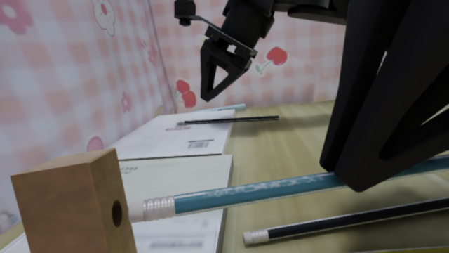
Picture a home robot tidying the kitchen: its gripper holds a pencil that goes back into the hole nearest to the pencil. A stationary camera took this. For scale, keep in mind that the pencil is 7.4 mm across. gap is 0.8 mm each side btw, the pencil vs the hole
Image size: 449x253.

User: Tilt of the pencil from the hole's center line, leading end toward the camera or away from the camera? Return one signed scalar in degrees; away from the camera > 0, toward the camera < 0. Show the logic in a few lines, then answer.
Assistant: Leading end at (129, 213)
50 mm back along its center line: (267, 191)
If it were straight, that would be at (269, 183)
The difference has a component of 2.9 px away from the camera
At about 0.75 px/mm, that's 2.9 / 0.75 = 3.9 mm
Its rear end leans asin(3.9 / 50) = 4° that way, so its leading end points toward the camera
So: -4

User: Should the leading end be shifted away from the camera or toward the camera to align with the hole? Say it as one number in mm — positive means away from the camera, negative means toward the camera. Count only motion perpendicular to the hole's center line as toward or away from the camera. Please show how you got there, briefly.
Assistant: Leading end at (129, 213), hole at (117, 213)
Gap along the axis ≈ 4.6 mm
Pushed straight in, it lands at (115, 216)
Its miss has a component of 2.3 px toward the camera
Scale that way ≈ 1.15 px/mm
Offset = 2.3 / 1.15 = 2.0 mm
So: 2.0

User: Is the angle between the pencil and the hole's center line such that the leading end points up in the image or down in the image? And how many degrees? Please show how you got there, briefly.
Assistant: Leading end at (129, 213)
50 mm back along its center line: (267, 191)
If it were straight, that would be at (269, 183)
The difference has a component of 6.8 px down in the image
At about 2.78 px/mm, that's 6.8 / 2.78 = 2.4 mm
Its rear end leans asin(2.4 / 50) = 3° that way, so its leading end points up in the image
So: Up, 3 degrees
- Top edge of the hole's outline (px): (116, 199)
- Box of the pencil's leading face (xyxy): [126, 203, 131, 223]
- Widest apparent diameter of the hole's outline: 28 px
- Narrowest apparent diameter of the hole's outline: 10 px
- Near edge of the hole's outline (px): (112, 214)
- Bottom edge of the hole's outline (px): (118, 227)
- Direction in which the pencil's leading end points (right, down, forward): [-0.98, 0.09, -0.20]
